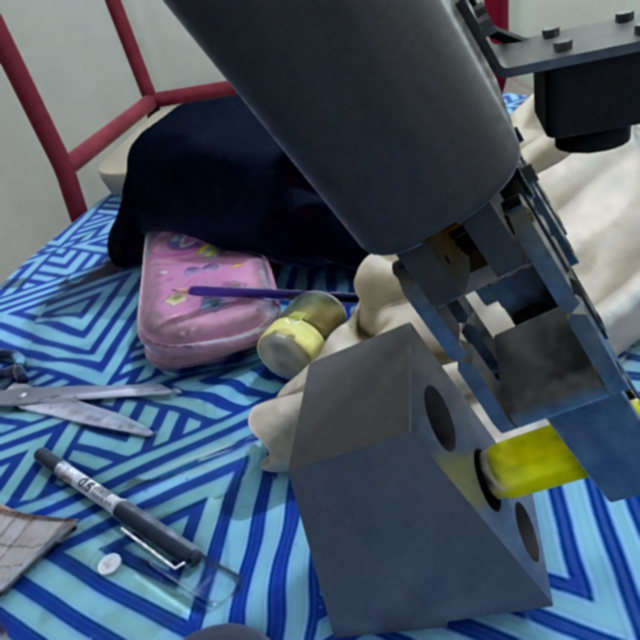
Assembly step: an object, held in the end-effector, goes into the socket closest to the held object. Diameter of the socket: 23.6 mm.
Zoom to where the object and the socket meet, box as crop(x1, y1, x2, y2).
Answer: crop(430, 390, 600, 560)
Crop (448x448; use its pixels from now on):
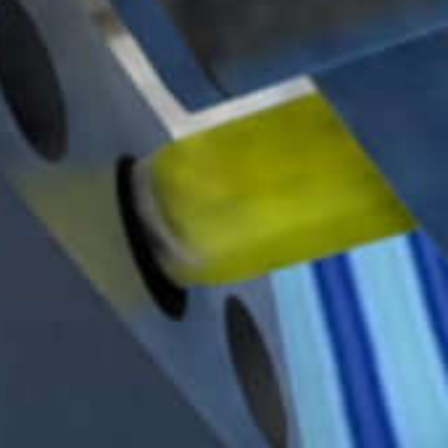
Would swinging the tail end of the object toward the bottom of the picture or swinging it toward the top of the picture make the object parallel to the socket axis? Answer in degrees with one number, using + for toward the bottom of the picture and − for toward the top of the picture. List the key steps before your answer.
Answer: Leading end at [161, 223]
20 mm back along its center line: [295, 181]
If it were straight, that would be at [299, 187]
The difference has a component of 7.4 px toward the top of the picture
At about 7.7 px/mm, that's 7.4 / 7.7 = 1.0 mm
Its tail end leans asin(1.0 / 20) = 3° that way, so its leading end points toward the bottom of the picture
Answer: 3
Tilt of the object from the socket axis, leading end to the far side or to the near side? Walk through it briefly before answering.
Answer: If it were straight, the object would be seen about 74° from end-on
It's seen about 72° from end-on
Its tail end leans 74 - 72 = 2° to the near side, so its leading end points to the far side
Answer: Far side
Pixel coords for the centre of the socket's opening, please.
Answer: [151, 235]
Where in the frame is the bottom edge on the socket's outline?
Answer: [179, 321]
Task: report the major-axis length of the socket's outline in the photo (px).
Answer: 177 px
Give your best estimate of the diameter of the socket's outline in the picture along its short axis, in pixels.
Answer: 47 px
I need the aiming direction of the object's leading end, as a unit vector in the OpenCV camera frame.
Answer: [-0.78, 0.42, 0.46]
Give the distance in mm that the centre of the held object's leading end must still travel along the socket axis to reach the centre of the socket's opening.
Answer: 0.8 mm
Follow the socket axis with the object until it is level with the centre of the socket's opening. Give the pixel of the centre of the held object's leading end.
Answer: [156, 224]
